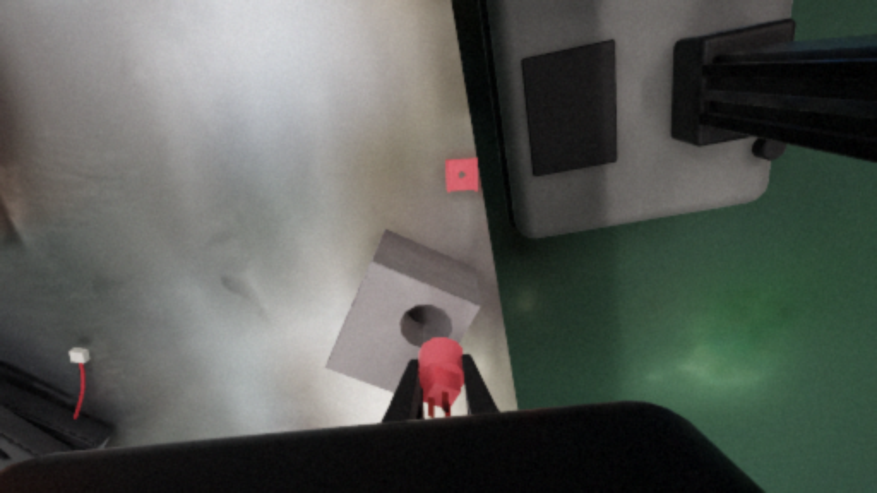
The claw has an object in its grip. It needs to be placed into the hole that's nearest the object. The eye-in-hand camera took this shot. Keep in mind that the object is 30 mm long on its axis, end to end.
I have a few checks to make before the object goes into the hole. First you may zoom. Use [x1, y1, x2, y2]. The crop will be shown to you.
[340, 270, 520, 450]
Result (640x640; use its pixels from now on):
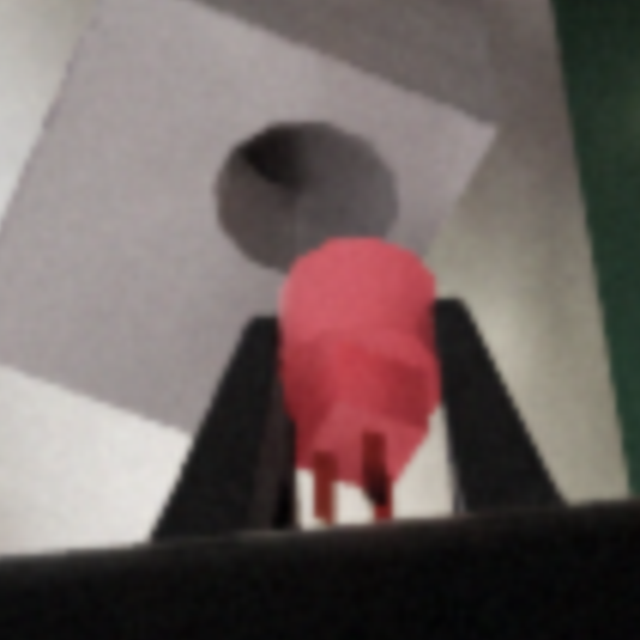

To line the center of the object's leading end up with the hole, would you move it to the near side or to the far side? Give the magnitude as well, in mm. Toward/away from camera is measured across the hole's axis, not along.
3.0 mm to the near side

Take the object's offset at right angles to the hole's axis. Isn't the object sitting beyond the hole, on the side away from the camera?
Yes

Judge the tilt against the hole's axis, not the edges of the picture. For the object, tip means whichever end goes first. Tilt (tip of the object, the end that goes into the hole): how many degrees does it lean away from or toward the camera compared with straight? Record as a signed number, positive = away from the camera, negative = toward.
-3.8°

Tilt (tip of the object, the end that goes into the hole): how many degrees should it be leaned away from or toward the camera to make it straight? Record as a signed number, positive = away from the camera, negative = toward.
3.8°
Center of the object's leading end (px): (359, 293)
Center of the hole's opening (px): (306, 201)
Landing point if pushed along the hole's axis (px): (361, 225)
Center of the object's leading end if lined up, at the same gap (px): (300, 268)
